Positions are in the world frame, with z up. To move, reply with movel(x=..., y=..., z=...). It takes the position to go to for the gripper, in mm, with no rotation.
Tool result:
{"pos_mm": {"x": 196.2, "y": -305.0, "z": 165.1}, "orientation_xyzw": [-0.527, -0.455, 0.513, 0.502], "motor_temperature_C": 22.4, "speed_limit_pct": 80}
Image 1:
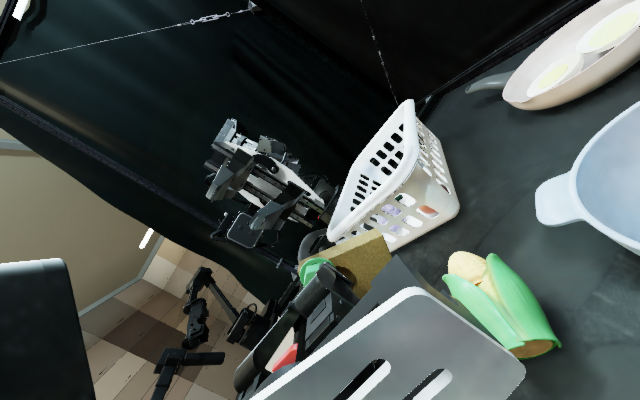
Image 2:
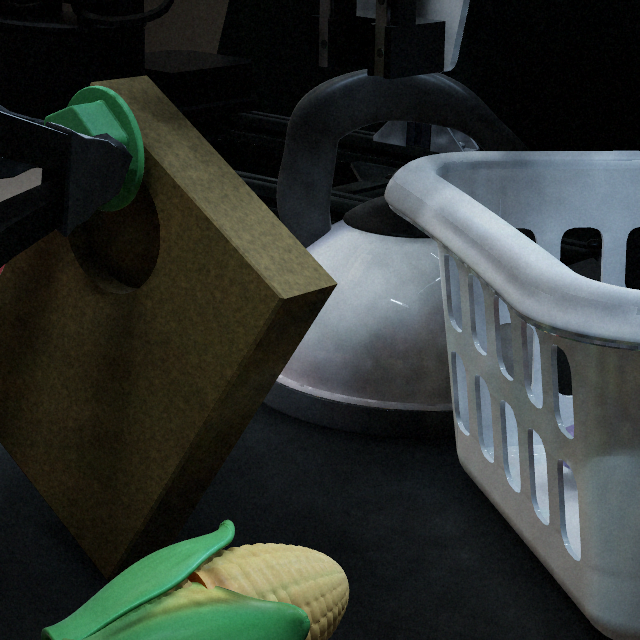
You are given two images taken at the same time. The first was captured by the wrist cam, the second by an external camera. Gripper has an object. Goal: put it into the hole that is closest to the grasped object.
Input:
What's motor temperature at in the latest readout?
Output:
22.4 C
